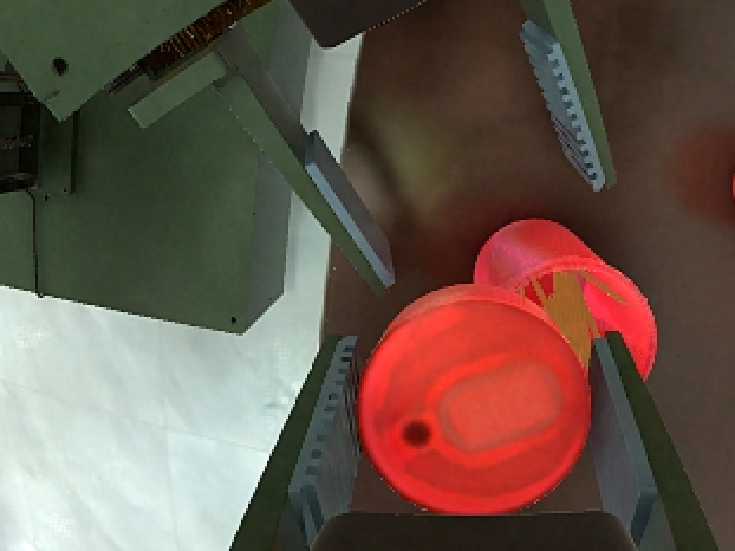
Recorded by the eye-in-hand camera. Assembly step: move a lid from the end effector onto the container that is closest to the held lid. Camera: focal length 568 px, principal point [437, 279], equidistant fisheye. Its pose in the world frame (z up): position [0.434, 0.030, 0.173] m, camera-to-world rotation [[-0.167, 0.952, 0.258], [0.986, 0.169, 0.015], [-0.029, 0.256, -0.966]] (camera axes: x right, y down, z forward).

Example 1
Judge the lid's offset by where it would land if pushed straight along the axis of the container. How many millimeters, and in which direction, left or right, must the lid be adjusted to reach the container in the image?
26.4 mm, right
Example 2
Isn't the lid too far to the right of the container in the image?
No
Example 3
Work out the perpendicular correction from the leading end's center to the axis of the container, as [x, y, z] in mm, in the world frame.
[-10.1, 24.5, 0.0]
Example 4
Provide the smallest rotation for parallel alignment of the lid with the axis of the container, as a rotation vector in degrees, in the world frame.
[-3, 8, 0]
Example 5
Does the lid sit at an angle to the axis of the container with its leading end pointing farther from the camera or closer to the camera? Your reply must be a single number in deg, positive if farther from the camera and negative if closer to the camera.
9
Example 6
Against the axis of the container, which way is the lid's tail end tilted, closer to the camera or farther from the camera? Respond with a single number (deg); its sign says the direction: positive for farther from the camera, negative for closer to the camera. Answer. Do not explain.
-9
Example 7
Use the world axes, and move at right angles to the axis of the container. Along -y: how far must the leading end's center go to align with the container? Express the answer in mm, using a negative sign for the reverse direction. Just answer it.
-24.5
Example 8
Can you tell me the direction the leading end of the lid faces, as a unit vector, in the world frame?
[0.14, 0.05, -0.99]
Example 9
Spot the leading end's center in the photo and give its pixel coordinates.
[473, 386]
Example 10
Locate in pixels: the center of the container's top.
[571, 351]
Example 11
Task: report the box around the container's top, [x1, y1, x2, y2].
[480, 262, 657, 430]
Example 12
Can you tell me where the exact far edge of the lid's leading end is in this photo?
[500, 475]
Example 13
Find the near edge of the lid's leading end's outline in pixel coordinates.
[443, 287]
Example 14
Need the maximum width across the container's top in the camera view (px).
180 px
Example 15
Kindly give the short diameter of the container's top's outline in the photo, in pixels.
163 px
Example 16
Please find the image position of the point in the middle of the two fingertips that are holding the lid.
[473, 379]
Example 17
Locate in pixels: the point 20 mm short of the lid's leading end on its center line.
[473, 413]
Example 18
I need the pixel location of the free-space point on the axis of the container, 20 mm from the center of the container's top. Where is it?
[587, 384]
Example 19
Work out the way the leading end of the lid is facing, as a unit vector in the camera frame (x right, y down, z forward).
[0.06, -0.11, 0.99]
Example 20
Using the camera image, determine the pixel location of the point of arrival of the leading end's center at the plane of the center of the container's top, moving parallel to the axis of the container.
[472, 372]
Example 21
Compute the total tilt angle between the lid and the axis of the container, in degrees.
9 deg
